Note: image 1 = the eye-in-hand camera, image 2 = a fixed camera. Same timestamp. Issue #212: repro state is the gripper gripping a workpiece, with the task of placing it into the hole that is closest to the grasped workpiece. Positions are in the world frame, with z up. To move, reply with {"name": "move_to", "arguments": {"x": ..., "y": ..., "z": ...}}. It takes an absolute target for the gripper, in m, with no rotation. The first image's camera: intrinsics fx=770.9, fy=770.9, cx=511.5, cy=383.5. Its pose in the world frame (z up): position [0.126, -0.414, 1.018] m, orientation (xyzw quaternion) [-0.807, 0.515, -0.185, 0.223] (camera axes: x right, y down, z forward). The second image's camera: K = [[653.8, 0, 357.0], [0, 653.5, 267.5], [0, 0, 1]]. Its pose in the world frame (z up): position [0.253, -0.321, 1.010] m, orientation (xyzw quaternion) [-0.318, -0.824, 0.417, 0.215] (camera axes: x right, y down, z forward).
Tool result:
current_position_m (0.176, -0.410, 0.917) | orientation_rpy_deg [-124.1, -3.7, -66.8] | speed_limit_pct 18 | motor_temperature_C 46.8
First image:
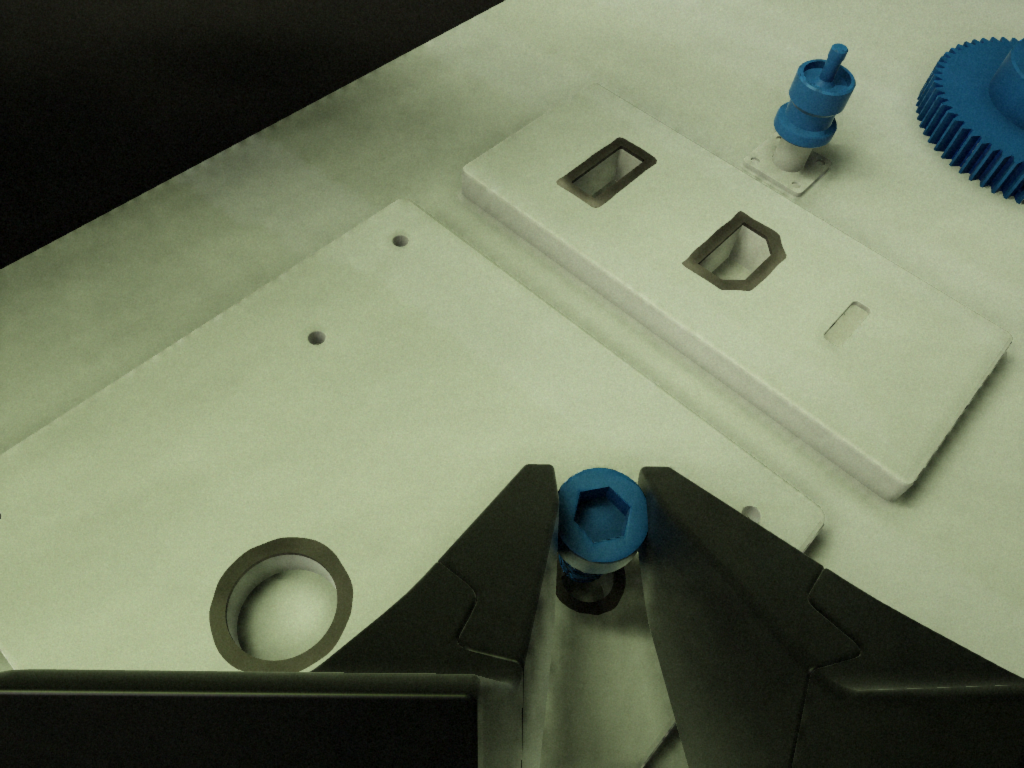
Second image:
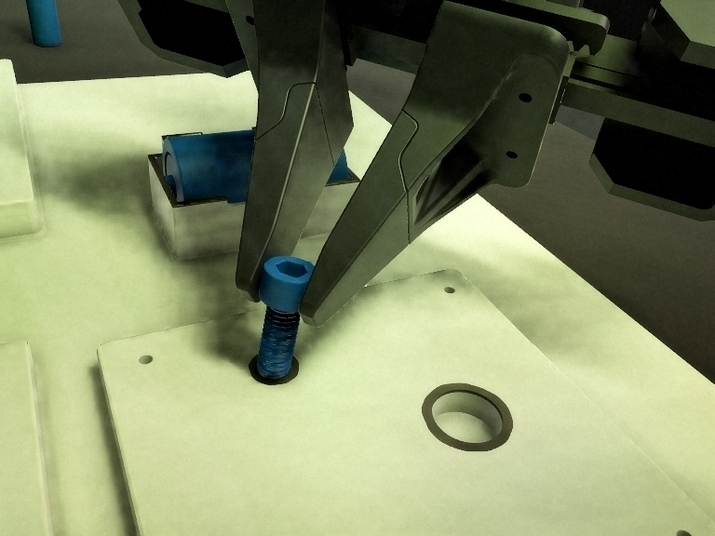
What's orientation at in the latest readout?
[-124.1, -3.7, -66.8]

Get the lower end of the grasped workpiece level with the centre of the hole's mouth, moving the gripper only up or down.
{"name": "move_to", "arguments": {"x": 0.176, "y": -0.410, "z": 0.915}}

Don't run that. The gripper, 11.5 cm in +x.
{"name": "move_to", "arguments": {"x": 0.291, "y": -0.410, "z": 0.917}}
